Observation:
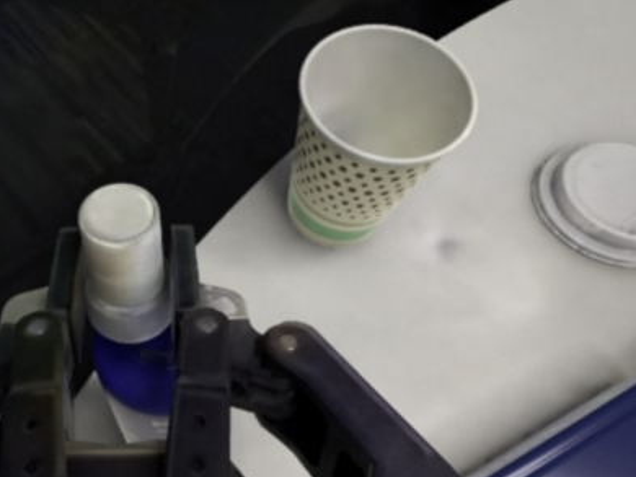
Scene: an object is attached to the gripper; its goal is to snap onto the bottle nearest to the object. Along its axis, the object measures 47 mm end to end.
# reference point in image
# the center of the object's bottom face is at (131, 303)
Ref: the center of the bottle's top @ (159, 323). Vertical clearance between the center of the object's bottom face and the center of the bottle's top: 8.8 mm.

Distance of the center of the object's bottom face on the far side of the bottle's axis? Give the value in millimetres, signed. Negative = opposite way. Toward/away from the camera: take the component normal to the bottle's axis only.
4.6

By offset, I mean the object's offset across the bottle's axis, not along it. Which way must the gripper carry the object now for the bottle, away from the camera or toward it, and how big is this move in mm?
Toward the camera, 4.6 mm.

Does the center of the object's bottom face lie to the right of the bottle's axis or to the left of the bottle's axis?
Left

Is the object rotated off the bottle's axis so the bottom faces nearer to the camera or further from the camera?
Nearer

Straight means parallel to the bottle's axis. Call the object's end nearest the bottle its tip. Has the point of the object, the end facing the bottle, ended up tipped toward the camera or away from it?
Toward the camera

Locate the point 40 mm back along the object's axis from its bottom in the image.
(121, 228)

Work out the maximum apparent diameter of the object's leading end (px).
89 px

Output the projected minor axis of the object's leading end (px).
76 px

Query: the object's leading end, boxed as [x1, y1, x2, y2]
[87, 266, 175, 343]

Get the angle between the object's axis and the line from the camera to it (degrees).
31°

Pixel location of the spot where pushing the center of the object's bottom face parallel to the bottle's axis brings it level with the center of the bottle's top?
(133, 313)
